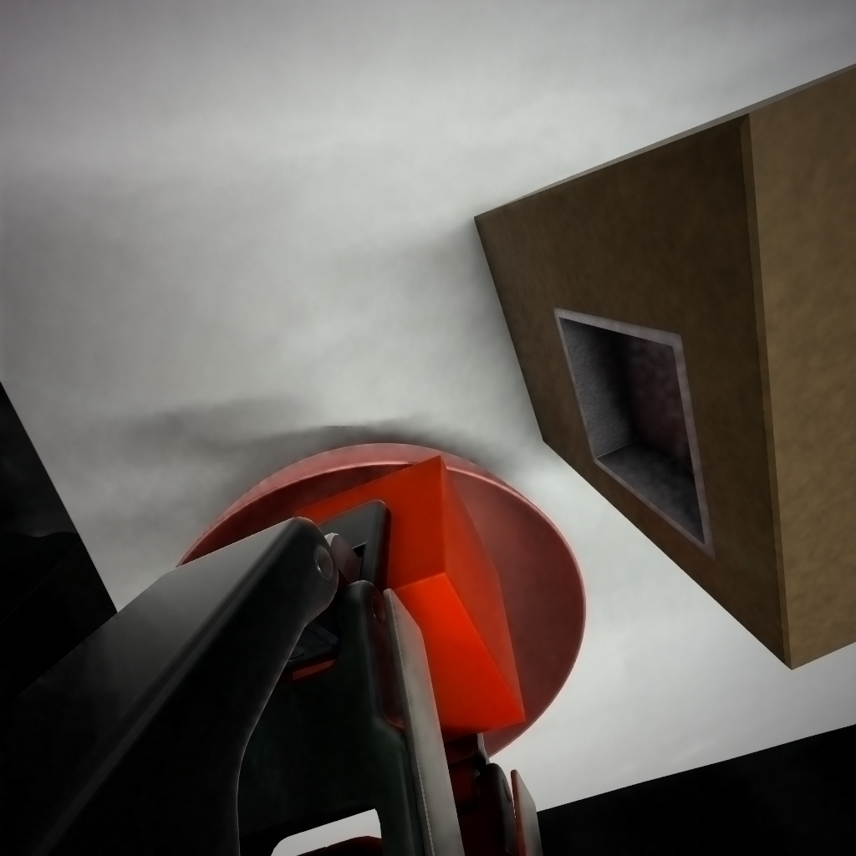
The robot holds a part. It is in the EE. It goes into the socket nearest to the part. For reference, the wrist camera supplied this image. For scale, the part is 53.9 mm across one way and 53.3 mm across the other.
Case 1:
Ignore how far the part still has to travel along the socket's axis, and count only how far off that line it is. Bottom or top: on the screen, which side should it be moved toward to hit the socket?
top
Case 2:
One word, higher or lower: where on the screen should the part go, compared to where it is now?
higher
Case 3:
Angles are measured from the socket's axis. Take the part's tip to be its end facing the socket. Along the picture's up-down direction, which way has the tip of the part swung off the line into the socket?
Downward
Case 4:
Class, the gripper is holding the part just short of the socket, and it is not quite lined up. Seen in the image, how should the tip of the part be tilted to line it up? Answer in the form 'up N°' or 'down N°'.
up 4°
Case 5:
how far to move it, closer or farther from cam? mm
closer, 7 mm
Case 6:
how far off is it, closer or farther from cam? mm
farther, 7 mm
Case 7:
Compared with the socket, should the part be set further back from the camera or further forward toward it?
Further forward
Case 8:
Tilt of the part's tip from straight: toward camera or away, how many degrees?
Toward, 10°
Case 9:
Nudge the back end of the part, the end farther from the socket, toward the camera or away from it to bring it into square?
Toward the camera
